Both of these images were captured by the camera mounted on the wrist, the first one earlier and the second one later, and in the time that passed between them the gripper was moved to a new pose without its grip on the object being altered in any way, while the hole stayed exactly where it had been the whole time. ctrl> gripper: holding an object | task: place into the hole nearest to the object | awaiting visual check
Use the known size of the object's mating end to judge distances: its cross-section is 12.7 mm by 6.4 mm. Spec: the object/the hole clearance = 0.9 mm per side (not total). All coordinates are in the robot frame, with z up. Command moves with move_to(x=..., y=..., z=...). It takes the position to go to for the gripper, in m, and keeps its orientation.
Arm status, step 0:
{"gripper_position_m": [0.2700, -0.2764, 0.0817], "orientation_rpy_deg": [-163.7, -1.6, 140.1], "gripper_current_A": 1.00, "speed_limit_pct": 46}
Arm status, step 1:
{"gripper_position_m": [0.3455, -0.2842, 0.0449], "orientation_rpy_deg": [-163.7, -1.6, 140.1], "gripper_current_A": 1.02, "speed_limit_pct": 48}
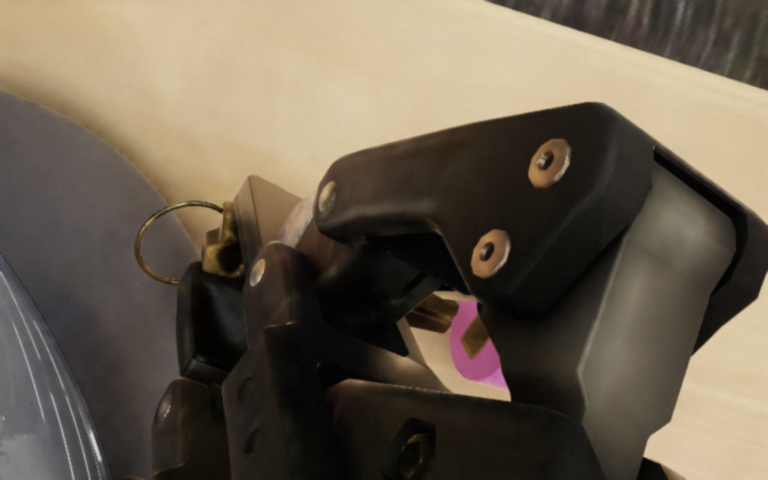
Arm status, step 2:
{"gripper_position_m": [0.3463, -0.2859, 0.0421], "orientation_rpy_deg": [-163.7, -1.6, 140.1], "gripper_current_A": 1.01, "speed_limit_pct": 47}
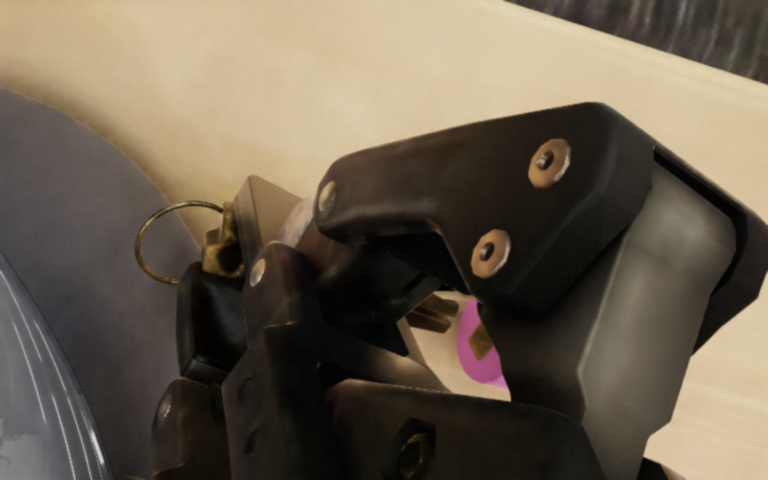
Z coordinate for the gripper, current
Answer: 0.0421

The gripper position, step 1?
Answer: [0.3455, -0.2842, 0.0449]

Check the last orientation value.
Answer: [-163.7, -1.6, 140.1]
